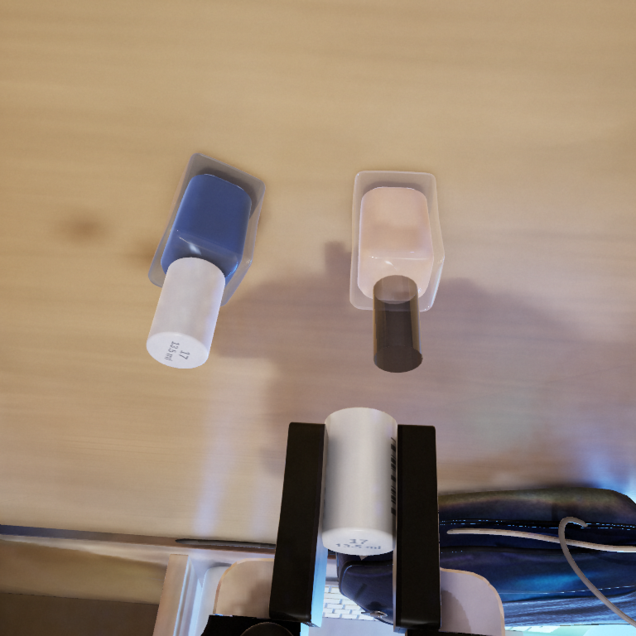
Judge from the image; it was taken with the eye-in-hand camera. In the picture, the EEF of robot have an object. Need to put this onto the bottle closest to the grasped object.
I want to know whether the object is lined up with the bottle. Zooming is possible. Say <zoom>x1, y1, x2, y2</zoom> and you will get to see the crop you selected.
<zoom>110, 210, 500, 600</zoom>
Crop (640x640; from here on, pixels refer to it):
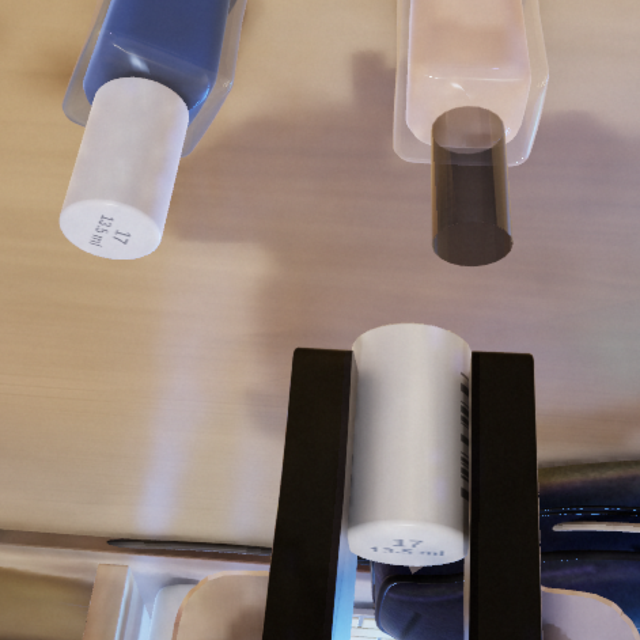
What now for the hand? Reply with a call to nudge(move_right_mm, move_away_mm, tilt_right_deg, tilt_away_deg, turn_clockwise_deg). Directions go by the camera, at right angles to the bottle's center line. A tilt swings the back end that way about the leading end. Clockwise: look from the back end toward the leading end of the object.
nudge(9.5, 5.5, 1, 0, 0)
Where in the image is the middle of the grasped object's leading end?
[411, 351]
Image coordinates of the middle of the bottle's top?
[472, 245]
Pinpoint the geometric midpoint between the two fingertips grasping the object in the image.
[414, 380]
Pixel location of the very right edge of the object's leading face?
[471, 352]
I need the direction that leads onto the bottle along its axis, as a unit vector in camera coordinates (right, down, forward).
[0.06, -0.78, 0.62]
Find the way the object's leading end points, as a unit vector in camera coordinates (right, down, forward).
[0.07, -0.78, 0.62]
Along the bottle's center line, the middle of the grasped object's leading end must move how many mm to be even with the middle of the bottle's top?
22 mm
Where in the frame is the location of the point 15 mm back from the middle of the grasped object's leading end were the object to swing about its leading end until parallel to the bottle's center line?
[410, 452]
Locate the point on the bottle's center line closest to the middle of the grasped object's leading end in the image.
[476, 370]
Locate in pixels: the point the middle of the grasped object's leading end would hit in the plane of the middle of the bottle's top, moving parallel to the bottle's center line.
[412, 225]
